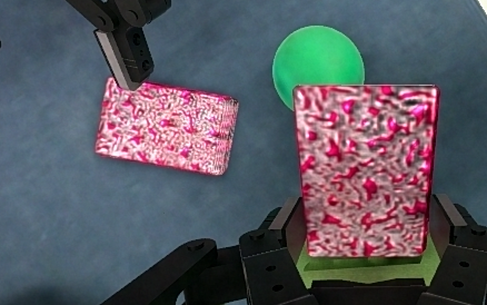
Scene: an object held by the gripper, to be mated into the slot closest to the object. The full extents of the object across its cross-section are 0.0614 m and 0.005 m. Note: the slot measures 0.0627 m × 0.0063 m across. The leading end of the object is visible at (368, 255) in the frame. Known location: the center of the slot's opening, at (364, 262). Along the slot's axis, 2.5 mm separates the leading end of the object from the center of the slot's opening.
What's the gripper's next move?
Swing the object's rear end 4.4 degrees nearer to the camera, pivoting on its leading end. Roll it 3.3 degrees anticlockwise, as seen from its rear end. Move the object 1.9 mm to the left and 2.2 mm nearer to the camera. Then slide it straight in.
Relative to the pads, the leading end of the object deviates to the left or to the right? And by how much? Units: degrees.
0.9 degrees left
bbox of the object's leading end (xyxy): [311, 251, 423, 258]
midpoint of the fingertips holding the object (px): (367, 215)
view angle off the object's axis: 48.6 degrees
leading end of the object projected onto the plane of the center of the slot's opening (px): (368, 259)
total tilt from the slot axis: 4.5 degrees
